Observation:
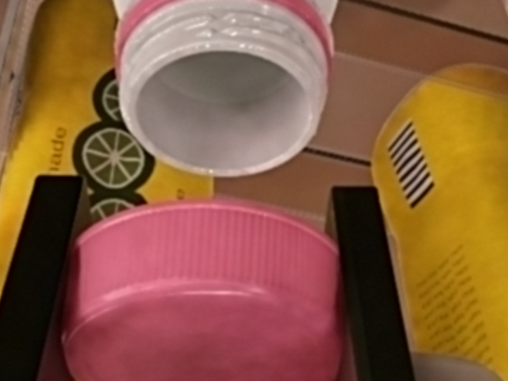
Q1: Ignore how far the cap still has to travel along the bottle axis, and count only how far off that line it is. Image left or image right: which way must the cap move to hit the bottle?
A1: Image right
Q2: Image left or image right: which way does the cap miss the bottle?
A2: Image left
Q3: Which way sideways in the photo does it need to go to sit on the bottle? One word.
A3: right
